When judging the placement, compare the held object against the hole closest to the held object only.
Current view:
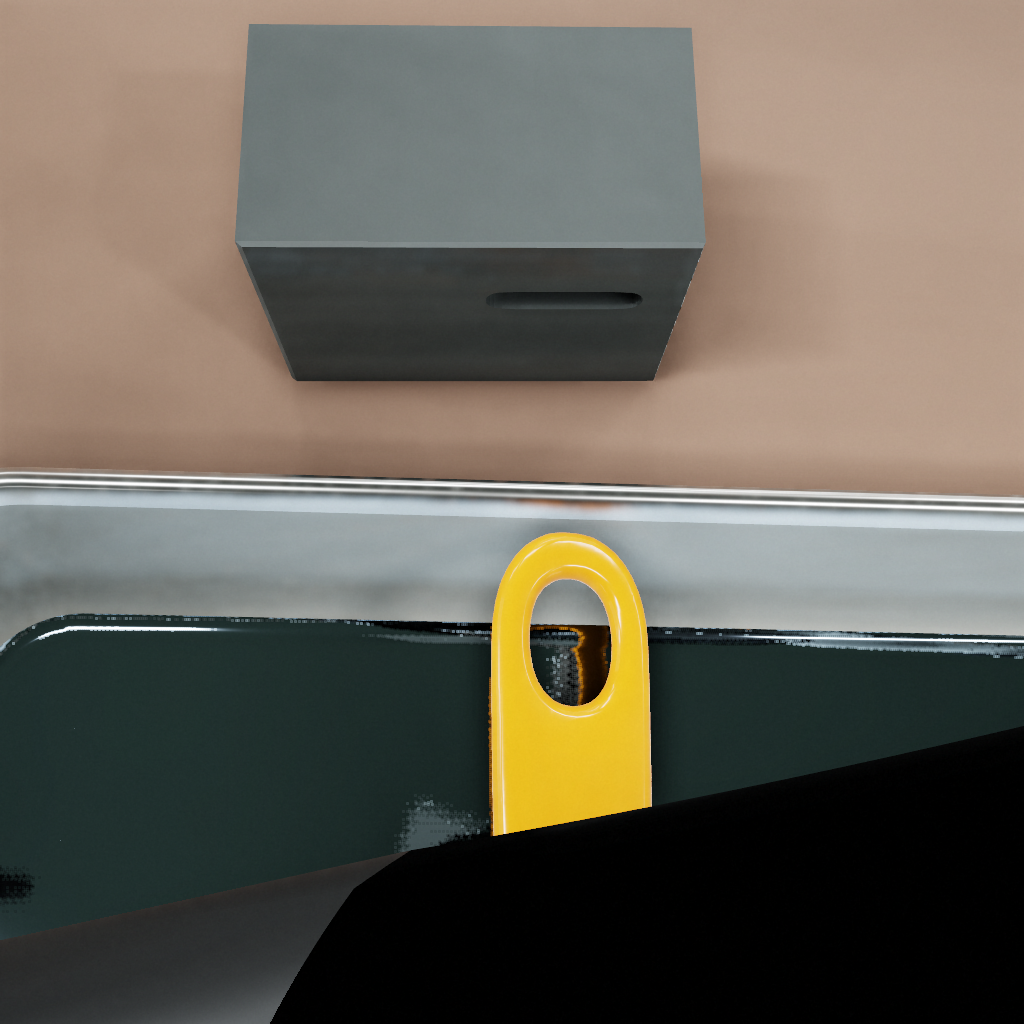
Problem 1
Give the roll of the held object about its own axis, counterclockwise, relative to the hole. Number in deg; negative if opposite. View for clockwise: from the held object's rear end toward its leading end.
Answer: -17
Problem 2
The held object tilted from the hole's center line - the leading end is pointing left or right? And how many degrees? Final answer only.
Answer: right, 1°
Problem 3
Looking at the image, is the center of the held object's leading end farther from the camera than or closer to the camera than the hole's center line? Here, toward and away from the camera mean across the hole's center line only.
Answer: closer
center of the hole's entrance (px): (564, 300)
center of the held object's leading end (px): (569, 533)
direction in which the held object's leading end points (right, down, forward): [0.00, -0.96, 0.29]
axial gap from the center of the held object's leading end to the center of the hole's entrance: 30.6 mm
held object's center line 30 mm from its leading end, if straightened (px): (576, 795)
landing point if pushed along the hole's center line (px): (563, 297)
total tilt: 1°
